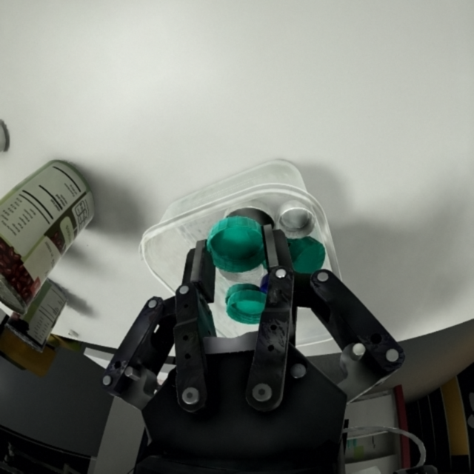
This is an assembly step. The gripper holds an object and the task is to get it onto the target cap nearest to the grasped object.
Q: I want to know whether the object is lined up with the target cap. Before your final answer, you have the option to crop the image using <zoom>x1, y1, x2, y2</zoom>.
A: <zoom>160, 180, 310, 330</zoom>
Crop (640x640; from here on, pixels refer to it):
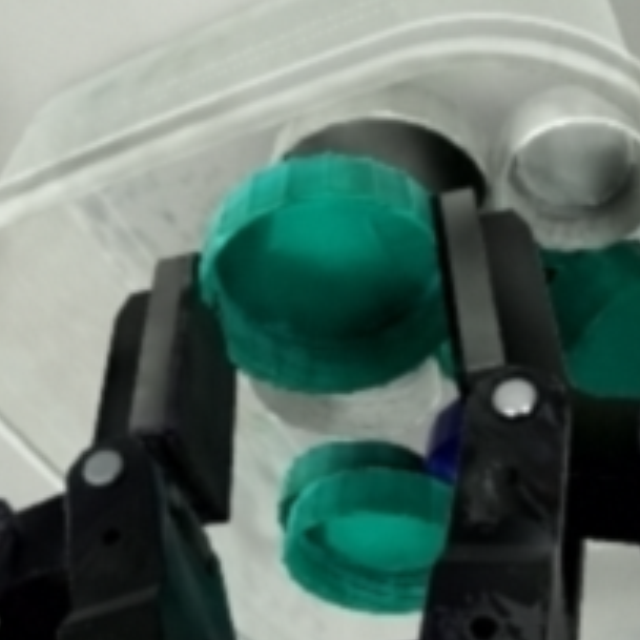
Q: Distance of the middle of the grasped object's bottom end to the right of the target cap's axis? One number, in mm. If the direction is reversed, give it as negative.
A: -7.3
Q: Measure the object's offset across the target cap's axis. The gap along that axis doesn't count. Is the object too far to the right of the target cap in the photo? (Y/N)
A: N
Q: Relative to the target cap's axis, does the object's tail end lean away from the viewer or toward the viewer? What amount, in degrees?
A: Toward, 2°
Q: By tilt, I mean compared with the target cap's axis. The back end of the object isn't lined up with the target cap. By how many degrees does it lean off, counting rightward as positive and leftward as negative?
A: +6°
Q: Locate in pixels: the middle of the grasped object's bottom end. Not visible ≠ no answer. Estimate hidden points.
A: (329, 252)
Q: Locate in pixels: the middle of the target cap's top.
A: (379, 214)
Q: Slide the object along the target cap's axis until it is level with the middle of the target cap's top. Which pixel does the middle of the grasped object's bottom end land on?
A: (335, 211)
